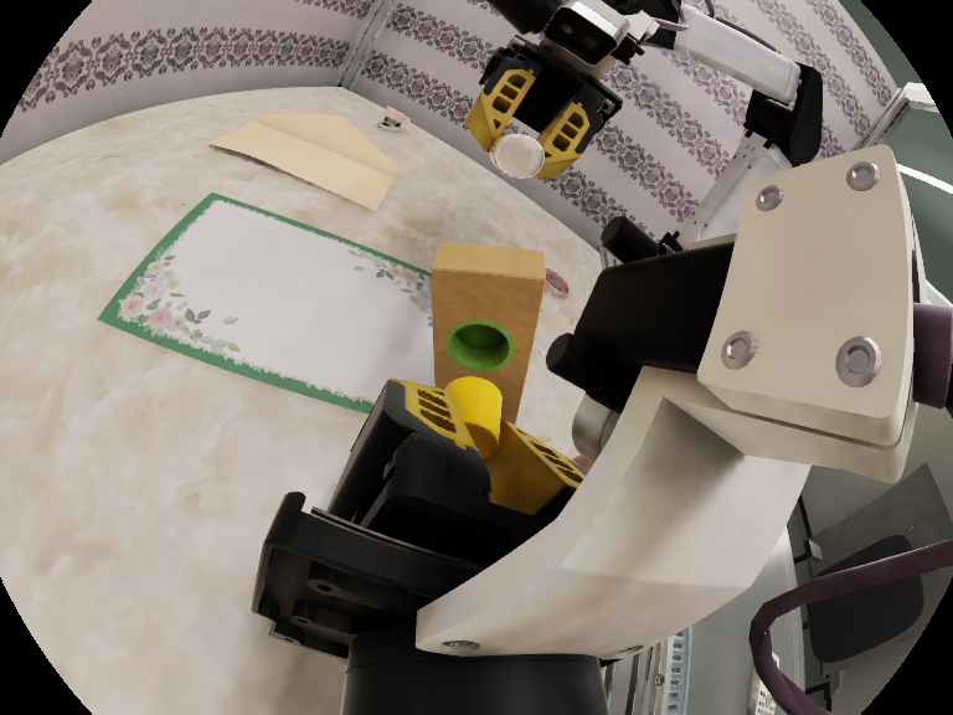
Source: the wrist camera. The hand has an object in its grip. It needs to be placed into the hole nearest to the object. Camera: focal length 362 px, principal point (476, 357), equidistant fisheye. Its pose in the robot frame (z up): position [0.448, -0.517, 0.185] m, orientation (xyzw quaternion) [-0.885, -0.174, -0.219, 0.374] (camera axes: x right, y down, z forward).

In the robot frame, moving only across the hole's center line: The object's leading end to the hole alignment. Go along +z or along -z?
-z
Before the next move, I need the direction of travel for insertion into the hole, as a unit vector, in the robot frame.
[-0.05, 1.00, 0.00]
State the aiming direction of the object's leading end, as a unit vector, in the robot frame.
[-0.02, 1.00, -0.06]
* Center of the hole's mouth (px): (479, 347)
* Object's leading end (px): (473, 397)
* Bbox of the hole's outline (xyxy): [450, 324, 509, 368]
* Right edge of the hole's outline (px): (509, 351)
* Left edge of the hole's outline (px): (450, 343)
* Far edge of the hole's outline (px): (476, 368)
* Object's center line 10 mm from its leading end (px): (470, 414)
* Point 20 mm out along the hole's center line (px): (475, 376)
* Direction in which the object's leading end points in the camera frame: [0.10, -0.64, 0.77]
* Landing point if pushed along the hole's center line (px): (480, 343)
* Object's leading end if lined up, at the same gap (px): (472, 401)
